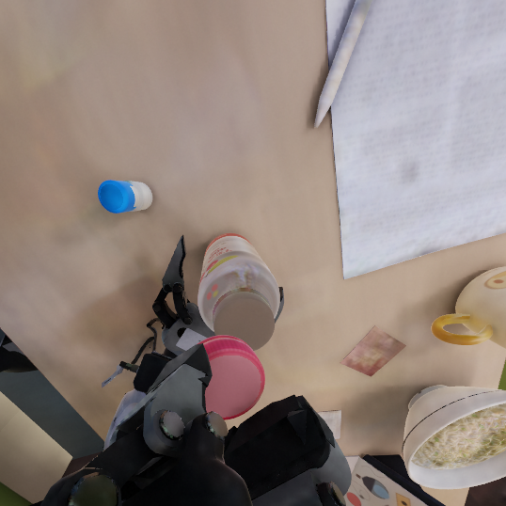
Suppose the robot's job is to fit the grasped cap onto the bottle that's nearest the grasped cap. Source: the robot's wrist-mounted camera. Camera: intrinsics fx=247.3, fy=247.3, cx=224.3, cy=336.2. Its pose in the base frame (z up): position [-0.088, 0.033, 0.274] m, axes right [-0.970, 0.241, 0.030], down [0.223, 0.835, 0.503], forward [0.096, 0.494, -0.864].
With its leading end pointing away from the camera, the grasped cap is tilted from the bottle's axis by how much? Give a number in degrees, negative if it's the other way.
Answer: +9
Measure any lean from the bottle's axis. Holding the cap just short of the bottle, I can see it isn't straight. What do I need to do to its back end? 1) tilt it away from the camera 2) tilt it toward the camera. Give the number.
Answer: 1
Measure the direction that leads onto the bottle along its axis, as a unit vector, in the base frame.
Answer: [0.00, 0.00, -1.00]
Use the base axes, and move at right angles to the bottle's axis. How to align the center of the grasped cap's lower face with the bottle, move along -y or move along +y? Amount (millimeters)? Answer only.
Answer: -y, 8.3 mm
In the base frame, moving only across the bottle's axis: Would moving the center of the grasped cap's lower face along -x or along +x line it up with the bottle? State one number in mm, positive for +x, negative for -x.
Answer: -17.8
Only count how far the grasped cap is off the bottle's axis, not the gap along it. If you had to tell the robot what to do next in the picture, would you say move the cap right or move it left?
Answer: I'd say move it right.
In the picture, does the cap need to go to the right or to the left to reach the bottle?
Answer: It needs to go to the right.
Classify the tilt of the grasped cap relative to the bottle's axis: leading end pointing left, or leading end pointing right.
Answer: left
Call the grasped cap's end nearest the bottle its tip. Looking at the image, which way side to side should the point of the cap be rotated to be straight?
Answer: Right
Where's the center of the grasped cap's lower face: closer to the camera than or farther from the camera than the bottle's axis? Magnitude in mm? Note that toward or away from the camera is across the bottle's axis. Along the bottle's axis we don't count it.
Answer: farther, 10.6 mm
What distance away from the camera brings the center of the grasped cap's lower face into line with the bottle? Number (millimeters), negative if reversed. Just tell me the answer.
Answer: -10.6
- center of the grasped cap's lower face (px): [220, 370]
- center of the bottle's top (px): [244, 327]
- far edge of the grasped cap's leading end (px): [225, 402]
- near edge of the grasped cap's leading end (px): [214, 335]
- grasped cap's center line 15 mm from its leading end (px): [226, 384]
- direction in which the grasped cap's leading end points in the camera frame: [-0.22, -0.33, 0.92]
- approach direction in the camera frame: [-0.03, -0.50, 0.86]
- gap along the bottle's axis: 26.0 mm
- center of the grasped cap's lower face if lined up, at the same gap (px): [249, 351]
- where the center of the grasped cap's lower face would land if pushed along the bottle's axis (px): [219, 345]
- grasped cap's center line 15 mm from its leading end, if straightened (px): [220, 389]
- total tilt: 15°
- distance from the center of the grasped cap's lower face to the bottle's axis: 19.6 mm
